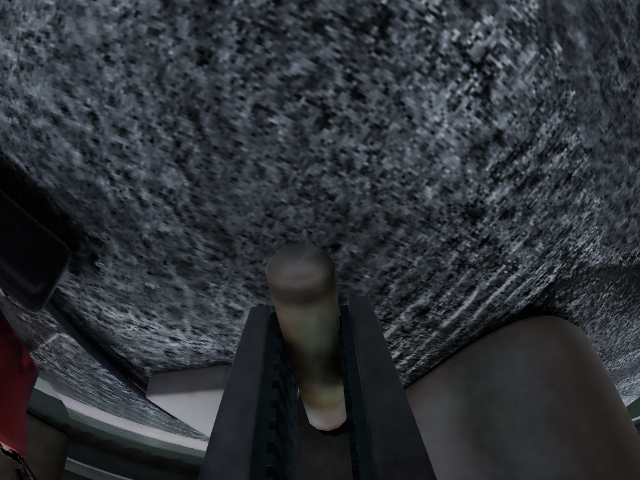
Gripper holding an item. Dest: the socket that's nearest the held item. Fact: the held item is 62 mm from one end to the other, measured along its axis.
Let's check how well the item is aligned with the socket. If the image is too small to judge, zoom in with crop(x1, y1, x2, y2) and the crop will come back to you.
crop(240, 330, 390, 480)
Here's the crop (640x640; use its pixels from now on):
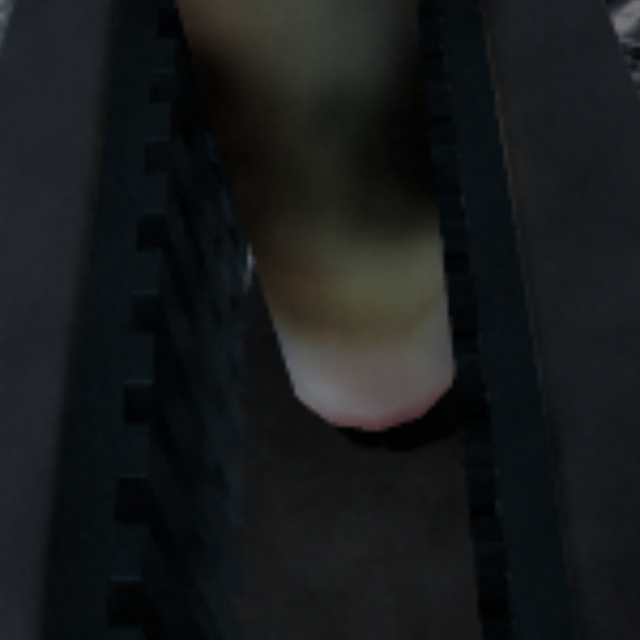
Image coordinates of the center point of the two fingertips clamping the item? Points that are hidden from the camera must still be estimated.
[320, 79]
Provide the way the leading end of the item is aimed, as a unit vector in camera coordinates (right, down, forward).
[0.10, 0.82, 0.56]
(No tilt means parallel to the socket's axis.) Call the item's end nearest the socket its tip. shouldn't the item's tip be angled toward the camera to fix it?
no
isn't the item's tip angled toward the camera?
yes
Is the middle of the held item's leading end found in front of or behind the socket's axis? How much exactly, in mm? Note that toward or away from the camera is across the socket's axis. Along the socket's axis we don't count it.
0.6 mm in front
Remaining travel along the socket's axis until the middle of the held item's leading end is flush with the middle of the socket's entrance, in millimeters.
4.0 mm
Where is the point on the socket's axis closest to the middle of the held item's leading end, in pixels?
[394, 349]
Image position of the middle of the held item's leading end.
[373, 360]
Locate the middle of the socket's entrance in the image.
[397, 367]
